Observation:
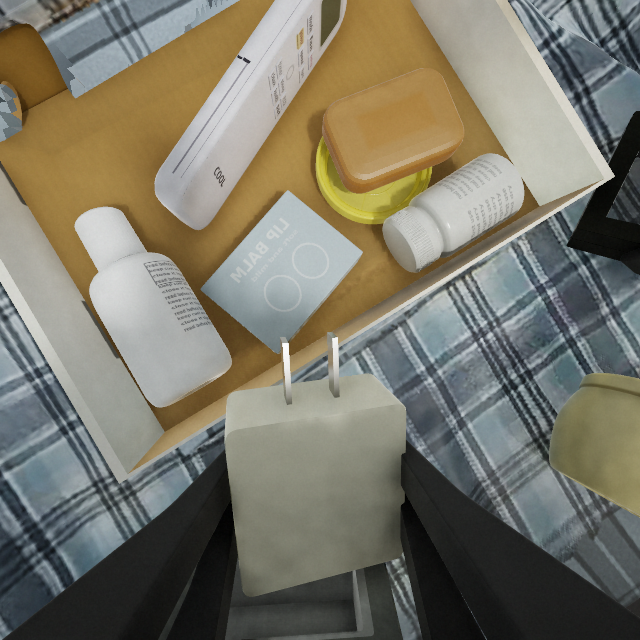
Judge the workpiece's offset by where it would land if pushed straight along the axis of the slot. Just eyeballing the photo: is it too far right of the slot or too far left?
It's too far right.

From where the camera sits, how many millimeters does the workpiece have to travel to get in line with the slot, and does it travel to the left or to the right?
13 mm, to the left

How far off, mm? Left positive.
-13 mm

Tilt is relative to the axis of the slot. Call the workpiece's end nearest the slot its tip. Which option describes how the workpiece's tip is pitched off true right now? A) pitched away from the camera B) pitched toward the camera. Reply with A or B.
B

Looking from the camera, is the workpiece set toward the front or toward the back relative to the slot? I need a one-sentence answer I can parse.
It is set toward the back.

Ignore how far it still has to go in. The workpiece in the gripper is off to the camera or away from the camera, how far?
Away from the camera, 2 mm.

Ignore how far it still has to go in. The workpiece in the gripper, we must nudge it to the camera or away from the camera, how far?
To the camera, 2 mm.

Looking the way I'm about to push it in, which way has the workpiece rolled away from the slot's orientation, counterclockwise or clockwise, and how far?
Counterclockwise, 11°.

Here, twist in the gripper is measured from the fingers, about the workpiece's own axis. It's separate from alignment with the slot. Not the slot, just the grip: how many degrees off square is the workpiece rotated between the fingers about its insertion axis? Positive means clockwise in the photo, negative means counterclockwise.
-12°

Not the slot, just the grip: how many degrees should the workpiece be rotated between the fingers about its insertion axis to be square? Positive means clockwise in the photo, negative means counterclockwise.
12°
